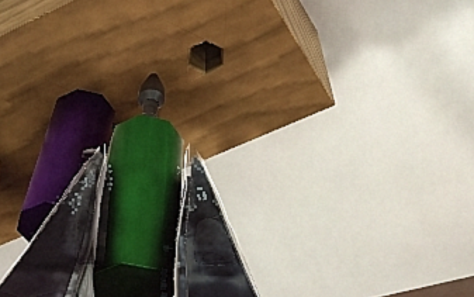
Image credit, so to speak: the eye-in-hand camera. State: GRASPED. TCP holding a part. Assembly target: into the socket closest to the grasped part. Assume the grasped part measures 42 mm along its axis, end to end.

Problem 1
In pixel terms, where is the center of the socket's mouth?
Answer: [205, 57]
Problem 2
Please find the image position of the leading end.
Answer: [153, 76]
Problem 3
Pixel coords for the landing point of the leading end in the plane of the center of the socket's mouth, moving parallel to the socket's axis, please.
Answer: [154, 67]
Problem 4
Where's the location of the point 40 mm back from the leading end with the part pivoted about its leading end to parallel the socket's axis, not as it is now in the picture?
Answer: [134, 279]
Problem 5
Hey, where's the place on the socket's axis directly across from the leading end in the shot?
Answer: [206, 66]
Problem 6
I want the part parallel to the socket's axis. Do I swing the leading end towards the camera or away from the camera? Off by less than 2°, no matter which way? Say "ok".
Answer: ok
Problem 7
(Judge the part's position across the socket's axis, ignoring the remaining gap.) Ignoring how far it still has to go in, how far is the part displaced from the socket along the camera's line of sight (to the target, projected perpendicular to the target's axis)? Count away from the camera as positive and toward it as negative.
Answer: +2.7 mm
